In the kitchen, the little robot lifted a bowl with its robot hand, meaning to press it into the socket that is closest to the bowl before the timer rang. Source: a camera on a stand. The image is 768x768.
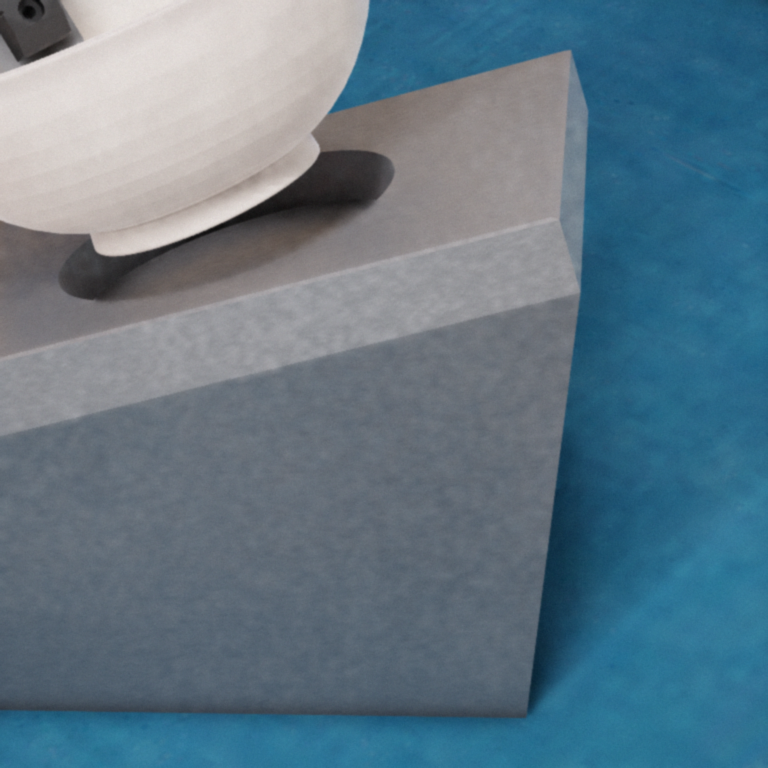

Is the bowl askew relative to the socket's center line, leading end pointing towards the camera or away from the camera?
Towards

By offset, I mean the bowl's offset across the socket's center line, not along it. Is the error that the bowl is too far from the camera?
Yes

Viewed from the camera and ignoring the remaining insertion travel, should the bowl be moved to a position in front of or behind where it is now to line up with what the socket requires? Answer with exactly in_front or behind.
in_front

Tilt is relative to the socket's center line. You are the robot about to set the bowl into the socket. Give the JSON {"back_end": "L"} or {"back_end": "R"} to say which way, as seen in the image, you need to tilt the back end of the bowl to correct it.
{"back_end": "R"}

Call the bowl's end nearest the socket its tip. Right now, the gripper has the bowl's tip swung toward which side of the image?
Right

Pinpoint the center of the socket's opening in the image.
(227, 222)

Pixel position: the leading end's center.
(208, 198)

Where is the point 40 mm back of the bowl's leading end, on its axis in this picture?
(135, 39)

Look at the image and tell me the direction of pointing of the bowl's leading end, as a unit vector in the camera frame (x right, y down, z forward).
[0.38, 0.87, 0.31]

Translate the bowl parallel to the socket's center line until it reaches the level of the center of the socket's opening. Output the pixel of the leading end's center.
(214, 218)

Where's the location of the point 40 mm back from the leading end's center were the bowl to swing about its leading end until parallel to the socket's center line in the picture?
(151, 34)
